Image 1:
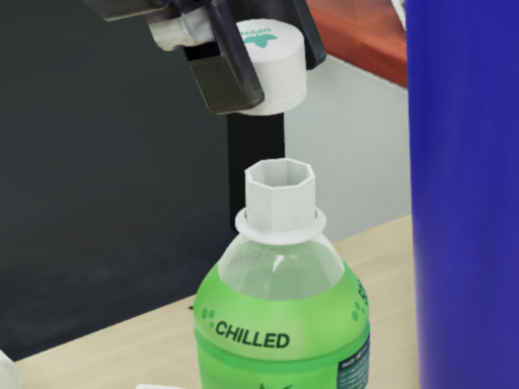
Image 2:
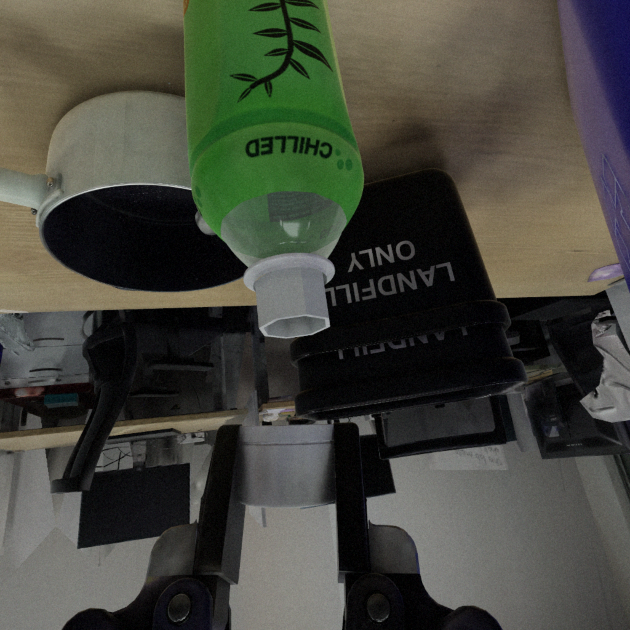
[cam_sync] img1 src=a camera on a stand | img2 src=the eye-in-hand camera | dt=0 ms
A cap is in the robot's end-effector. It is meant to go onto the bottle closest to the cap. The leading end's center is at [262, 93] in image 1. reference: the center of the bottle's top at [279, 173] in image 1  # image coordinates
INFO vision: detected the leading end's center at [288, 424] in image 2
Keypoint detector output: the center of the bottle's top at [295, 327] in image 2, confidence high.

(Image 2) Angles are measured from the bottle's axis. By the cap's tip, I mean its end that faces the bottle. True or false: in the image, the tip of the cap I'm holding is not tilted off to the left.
True

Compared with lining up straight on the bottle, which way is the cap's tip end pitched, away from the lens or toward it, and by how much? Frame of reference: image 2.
Toward the lens, 3.7°

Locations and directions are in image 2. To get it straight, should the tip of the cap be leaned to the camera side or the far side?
Lean it 3.7° to the far side.

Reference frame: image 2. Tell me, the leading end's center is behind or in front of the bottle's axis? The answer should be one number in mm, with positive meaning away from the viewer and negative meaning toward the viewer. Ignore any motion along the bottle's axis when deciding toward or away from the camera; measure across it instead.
-2.6

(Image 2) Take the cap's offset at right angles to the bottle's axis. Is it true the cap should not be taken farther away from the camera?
No
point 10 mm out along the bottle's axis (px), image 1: [279, 147]
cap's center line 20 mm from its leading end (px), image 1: [259, 40]
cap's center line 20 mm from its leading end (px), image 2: [289, 496]
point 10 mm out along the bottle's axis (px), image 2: [298, 356]
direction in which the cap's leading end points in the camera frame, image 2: [-0.02, -0.96, 0.27]
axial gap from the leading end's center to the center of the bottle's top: 31.4 mm
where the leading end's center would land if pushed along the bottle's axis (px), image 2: [278, 326]
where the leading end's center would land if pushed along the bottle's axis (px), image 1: [263, 176]
